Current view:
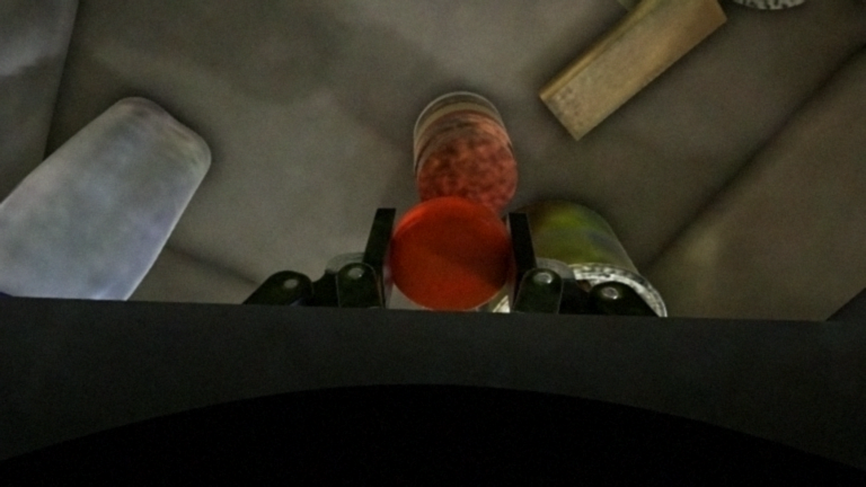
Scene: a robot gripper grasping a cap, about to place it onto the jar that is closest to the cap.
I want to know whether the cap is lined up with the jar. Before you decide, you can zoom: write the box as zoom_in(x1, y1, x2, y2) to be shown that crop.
zoom_in(280, 100, 550, 370)
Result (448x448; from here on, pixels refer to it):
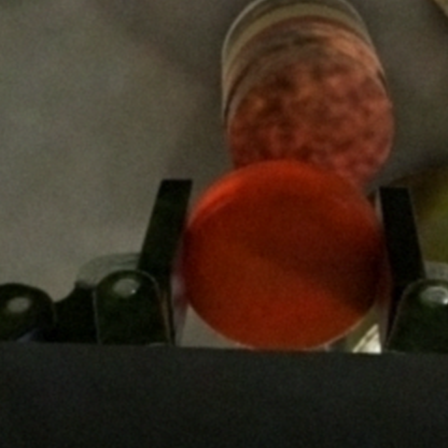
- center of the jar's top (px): [311, 137]
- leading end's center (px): [283, 248]
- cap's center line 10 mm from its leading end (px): [281, 275]
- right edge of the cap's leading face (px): [383, 233]
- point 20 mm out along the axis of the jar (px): [322, 180]
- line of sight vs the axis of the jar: 29 deg
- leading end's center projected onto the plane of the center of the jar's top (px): [270, 176]
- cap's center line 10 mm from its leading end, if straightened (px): [287, 276]

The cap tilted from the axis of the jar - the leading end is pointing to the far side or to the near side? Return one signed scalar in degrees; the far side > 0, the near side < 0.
3

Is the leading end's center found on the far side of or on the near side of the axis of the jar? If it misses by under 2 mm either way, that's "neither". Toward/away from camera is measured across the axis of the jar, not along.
far side

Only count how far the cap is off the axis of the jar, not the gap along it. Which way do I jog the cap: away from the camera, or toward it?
toward

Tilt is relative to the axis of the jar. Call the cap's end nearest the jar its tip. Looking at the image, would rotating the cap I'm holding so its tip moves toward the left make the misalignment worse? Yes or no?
No
